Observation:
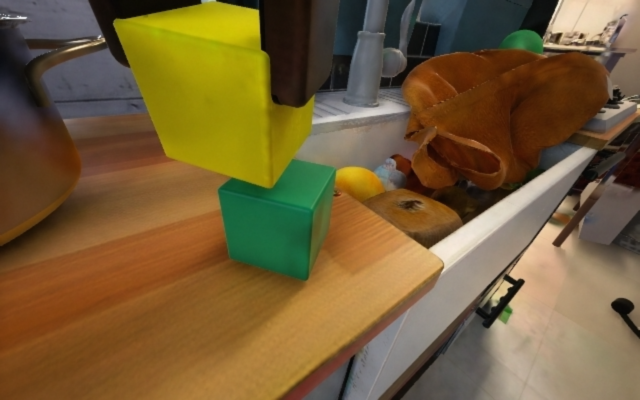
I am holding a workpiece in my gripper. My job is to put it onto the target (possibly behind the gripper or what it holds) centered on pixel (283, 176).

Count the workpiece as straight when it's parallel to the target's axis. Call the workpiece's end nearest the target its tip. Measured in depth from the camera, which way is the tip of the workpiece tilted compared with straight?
Away from the camera
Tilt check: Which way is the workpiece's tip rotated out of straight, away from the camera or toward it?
The tip is rotated 12° away from the camera.
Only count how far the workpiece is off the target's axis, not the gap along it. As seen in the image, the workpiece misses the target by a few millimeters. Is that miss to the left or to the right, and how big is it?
To the left, 10 mm
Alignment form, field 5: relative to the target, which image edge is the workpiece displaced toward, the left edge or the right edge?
Left edge
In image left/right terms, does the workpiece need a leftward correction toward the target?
No
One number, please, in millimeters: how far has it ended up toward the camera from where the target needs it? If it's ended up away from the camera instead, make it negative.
+1 mm
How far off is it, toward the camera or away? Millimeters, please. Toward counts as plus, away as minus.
+1 mm
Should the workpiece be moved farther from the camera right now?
Yes
